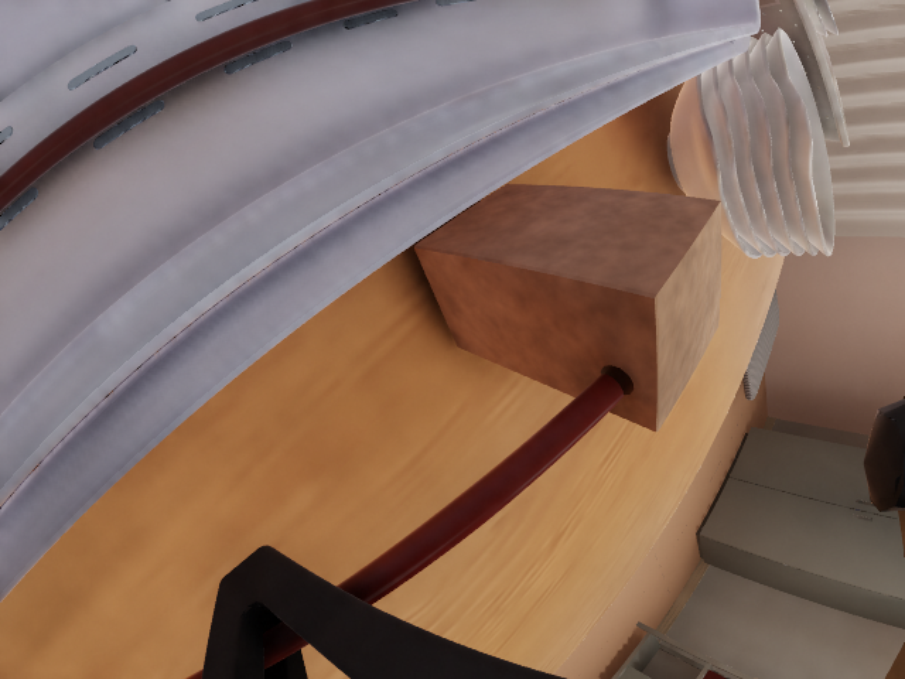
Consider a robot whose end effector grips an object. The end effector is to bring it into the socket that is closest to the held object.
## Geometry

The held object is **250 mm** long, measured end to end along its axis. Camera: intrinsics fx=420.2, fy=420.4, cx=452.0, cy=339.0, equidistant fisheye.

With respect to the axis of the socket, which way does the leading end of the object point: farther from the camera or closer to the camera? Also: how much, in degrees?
Closer, 5°
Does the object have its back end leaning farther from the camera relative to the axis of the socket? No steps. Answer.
Yes
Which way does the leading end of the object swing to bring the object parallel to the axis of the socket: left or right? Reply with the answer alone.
Left
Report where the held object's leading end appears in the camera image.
(611, 387)
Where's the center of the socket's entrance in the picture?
(617, 380)
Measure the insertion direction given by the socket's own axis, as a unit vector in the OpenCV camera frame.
[0.69, -0.61, 0.39]
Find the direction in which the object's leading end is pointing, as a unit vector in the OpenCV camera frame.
[0.78, -0.56, 0.27]
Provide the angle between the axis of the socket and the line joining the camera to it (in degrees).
55°
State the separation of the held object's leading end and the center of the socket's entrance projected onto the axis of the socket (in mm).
2 mm
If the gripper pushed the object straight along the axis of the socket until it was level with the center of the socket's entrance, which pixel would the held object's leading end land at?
(617, 379)
